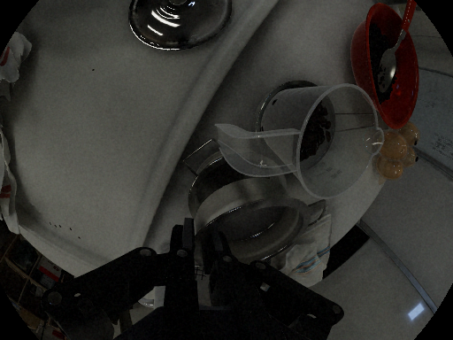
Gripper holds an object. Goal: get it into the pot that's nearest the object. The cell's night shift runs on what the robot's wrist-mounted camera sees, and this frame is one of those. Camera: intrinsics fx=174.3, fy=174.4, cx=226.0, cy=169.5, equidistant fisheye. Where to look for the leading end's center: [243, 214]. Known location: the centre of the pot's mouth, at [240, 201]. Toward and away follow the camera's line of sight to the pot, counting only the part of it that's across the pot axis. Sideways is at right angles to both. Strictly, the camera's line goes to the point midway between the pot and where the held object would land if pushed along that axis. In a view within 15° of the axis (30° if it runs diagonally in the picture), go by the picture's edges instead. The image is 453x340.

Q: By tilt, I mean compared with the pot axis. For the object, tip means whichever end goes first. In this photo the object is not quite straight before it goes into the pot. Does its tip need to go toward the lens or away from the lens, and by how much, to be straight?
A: Away from the lens, 11°
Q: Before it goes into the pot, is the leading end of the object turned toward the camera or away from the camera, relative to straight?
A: toward
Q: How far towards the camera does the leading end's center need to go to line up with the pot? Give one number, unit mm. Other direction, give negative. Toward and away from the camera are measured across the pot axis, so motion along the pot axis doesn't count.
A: 0.9
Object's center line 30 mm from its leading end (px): [254, 243]
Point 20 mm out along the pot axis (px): [246, 214]
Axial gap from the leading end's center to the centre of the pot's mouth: 17.4 mm
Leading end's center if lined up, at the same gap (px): [245, 213]
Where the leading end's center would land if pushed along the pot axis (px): [238, 203]
